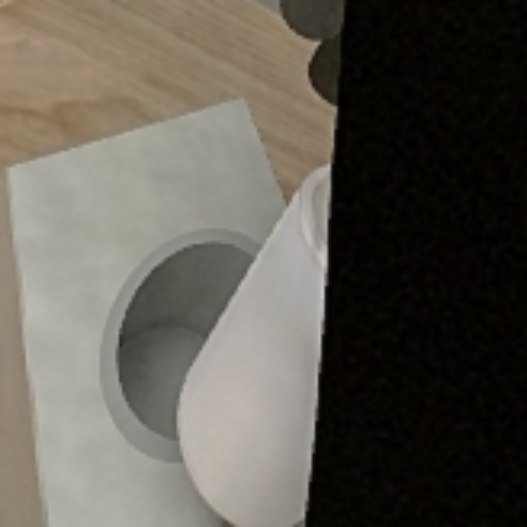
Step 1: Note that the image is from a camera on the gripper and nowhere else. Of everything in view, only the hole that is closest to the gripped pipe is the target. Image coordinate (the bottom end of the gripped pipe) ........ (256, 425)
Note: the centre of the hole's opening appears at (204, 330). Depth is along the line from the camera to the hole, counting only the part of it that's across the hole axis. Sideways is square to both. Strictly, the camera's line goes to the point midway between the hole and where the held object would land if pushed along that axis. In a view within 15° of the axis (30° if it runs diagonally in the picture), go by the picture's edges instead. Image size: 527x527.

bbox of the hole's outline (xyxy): [117, 242, 281, 440]
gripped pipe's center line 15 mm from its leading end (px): (297, 356)
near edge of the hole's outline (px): (141, 422)
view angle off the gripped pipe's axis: 47 degrees
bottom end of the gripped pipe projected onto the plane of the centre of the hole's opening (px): (240, 449)
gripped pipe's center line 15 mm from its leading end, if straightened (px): (282, 386)
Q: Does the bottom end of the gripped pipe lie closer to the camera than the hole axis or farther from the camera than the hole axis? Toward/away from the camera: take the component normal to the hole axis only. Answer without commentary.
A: closer
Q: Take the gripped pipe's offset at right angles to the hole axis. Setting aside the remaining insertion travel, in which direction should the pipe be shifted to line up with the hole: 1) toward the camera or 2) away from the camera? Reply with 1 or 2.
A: 2
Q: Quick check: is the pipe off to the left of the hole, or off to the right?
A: It's off to the right.
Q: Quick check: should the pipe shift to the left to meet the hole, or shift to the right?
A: It should shift to the left.
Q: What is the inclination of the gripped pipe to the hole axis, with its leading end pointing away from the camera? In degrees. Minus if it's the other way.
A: -22
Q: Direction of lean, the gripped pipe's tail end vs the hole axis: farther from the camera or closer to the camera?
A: farther
